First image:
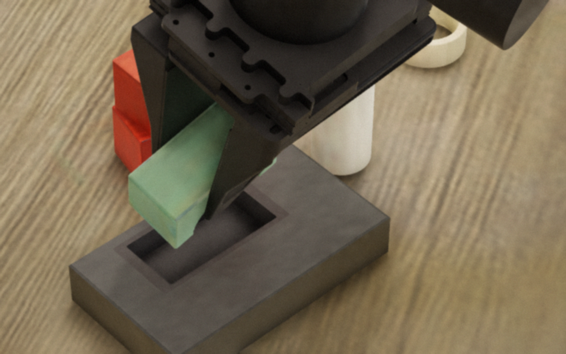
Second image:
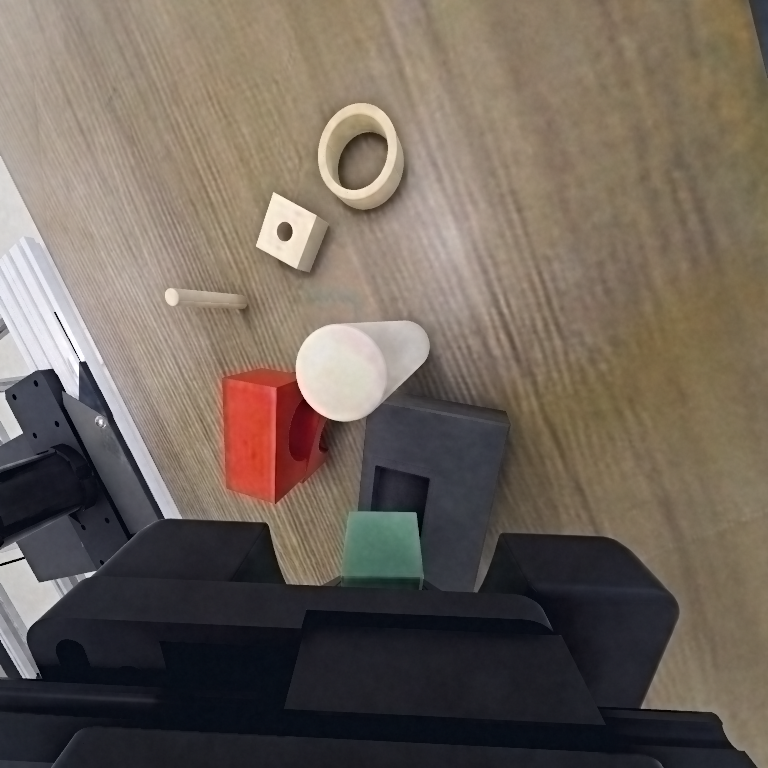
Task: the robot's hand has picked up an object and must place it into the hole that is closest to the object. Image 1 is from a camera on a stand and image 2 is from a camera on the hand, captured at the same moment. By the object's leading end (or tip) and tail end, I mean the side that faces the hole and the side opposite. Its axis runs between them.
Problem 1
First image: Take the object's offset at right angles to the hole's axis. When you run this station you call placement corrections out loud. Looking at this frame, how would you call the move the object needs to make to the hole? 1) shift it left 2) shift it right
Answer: 1
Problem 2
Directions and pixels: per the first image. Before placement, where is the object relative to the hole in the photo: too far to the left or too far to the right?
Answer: It's too far to the right.
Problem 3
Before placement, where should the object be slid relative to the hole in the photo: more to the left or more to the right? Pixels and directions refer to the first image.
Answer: It should be slid more to the left.
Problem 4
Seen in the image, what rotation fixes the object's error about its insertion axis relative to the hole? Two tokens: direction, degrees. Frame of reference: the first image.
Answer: clockwise 3.0
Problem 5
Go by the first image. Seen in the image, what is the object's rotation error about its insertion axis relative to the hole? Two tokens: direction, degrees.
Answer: anticlockwise 3.0
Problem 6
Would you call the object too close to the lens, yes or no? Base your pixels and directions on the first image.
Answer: No
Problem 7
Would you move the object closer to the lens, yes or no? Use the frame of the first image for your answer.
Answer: Yes
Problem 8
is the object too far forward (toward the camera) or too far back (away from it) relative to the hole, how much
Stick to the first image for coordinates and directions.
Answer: too far back, 1.1 mm
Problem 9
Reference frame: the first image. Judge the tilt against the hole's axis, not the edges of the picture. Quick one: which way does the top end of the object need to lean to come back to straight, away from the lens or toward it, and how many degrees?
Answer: Away from the lens, 20.9°
